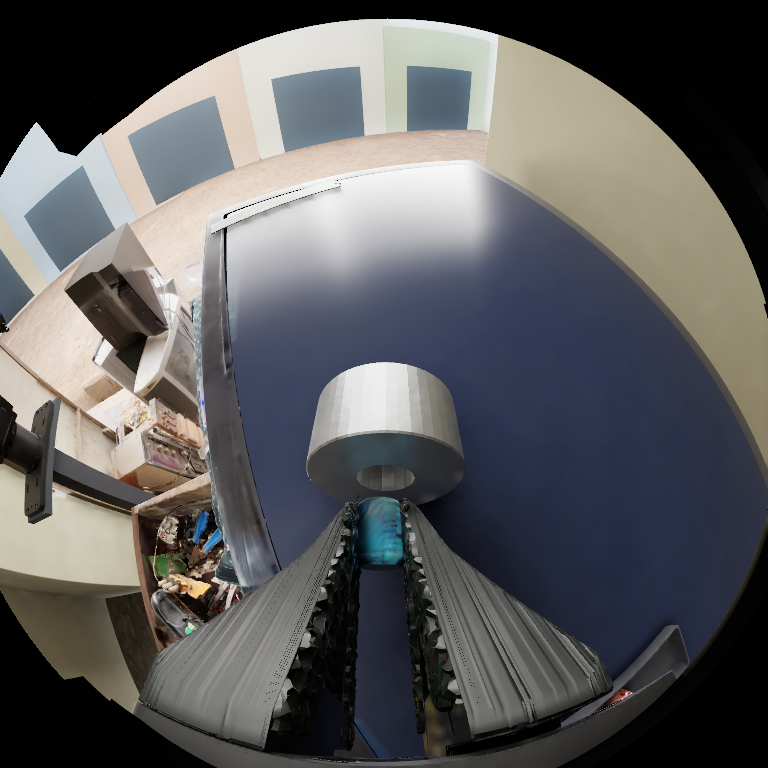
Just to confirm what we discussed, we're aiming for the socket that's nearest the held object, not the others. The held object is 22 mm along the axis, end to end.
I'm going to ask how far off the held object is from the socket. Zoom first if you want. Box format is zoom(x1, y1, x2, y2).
zoom(300, 440, 460, 600)
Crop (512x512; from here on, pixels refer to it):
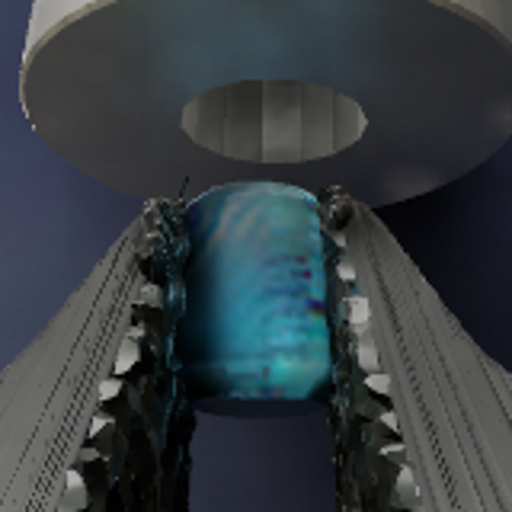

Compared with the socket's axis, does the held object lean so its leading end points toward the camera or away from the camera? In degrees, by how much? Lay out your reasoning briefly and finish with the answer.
Leading end at [257, 205]
20 mm back along its center line: [256, 388]
If it were straight, that would be at [254, 388]
The difference has a component of 0.4 px toward the camera
At about 2.08 px/mm, that's 0.4 / 2.08 = 0.2 mm
Its tail end leans asin(0.2 / 20) = 1° that way, so its leading end points away from the camera
Answer: away, 1 deg

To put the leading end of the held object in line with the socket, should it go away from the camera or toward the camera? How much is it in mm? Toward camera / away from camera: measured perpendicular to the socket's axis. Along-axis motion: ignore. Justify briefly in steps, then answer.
Leading end at [257, 205], socket at [273, 124]
Gap along the axis ≈ 10.8 mm
Pushed straight in, it lands at [259, 116]
Its miss has a component of 7.8 px toward the camera
Scale that way ≈ 4.16 px/mm
Offset = 7.8 / 4.16 = 1.9 mm
Answer: away, 1.9 mm

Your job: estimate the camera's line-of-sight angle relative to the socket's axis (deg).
62 deg

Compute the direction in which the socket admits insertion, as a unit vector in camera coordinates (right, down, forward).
[0.01, -0.70, 0.72]

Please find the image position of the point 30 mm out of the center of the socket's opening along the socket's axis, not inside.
[271, 385]

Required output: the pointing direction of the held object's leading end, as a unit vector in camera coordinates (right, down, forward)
[0.00, -0.69, 0.72]
